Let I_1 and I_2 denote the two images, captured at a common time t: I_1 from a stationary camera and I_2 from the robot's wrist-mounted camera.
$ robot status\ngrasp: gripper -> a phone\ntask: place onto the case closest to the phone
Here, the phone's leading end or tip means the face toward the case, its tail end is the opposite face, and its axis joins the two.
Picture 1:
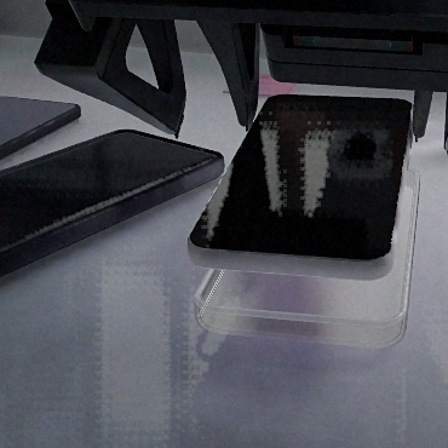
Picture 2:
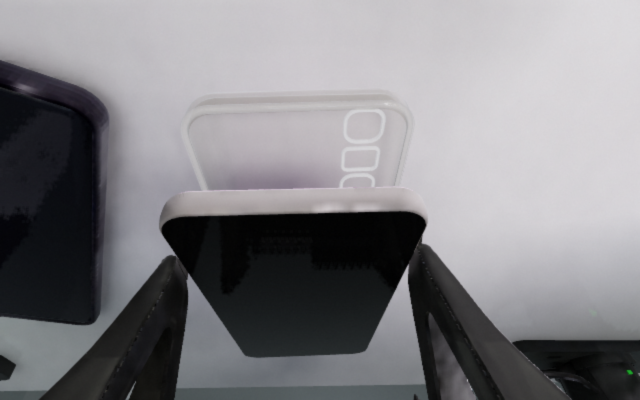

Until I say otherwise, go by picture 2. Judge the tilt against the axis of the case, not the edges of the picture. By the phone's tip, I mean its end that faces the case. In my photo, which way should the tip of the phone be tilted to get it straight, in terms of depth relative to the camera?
Away from the camera
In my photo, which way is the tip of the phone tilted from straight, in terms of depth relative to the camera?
Toward the camera
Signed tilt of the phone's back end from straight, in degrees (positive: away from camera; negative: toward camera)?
+5°
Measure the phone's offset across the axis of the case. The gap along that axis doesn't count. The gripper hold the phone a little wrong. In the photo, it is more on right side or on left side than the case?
Left side
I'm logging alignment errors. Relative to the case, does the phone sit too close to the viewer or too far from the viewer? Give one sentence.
It sits too far from the viewer.
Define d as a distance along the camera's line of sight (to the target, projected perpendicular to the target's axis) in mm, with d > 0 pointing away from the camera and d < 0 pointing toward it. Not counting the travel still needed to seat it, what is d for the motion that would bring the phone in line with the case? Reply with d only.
-3.9
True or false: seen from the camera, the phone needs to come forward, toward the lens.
True
